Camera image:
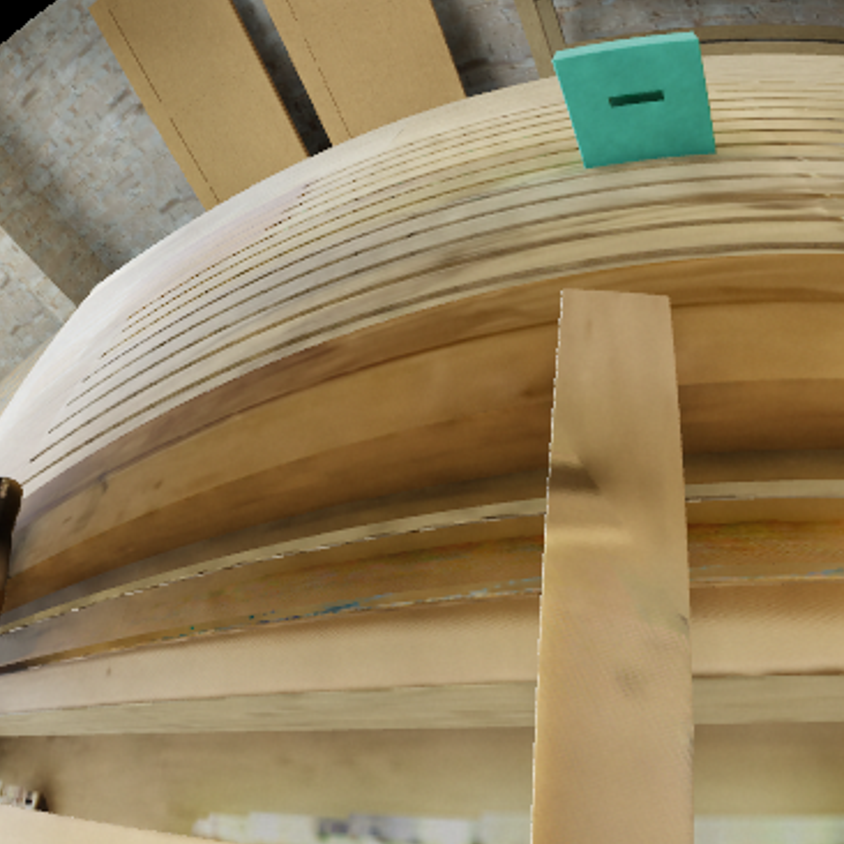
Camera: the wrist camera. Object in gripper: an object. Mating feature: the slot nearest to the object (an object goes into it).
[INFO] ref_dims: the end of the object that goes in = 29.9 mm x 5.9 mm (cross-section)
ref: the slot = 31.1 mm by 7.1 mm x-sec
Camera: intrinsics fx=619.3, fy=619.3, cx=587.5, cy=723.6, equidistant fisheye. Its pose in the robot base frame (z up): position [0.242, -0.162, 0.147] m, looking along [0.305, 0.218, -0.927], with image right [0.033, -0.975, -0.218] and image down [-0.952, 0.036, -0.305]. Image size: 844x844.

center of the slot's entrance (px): (636, 98)
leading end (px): (615, 298)
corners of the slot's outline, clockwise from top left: (608, 97), (662, 90), (664, 100), (610, 107)
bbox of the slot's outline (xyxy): [608, 90, 664, 107]
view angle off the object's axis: 38°
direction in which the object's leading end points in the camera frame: [0.02, -0.98, 0.22]
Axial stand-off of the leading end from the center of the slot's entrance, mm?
Hard to tell when looking along the axis: roughly 220 to 262 mm. A look from the side would settle it.
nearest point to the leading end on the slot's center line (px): (655, 300)
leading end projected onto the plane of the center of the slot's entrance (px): (616, 97)
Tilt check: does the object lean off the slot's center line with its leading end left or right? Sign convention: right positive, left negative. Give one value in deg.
-1
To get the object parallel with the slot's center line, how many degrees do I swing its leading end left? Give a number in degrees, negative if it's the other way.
-1
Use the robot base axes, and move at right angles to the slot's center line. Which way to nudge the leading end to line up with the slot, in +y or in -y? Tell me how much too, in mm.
-y, 11.2 mm
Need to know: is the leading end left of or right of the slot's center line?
left
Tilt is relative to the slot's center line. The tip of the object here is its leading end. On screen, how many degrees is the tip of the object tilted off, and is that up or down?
5°, up
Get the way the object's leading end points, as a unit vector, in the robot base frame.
[1.00, -0.01, 0.09]
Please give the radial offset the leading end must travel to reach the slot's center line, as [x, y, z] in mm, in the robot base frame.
[0.0, -11.2, -2.5]
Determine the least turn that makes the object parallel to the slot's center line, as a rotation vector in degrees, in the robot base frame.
[0, 5, 1]
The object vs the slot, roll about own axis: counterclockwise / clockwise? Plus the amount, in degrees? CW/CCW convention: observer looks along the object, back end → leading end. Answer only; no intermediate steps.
clockwise, 15°
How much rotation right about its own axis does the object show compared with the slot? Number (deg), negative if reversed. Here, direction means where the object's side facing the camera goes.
15
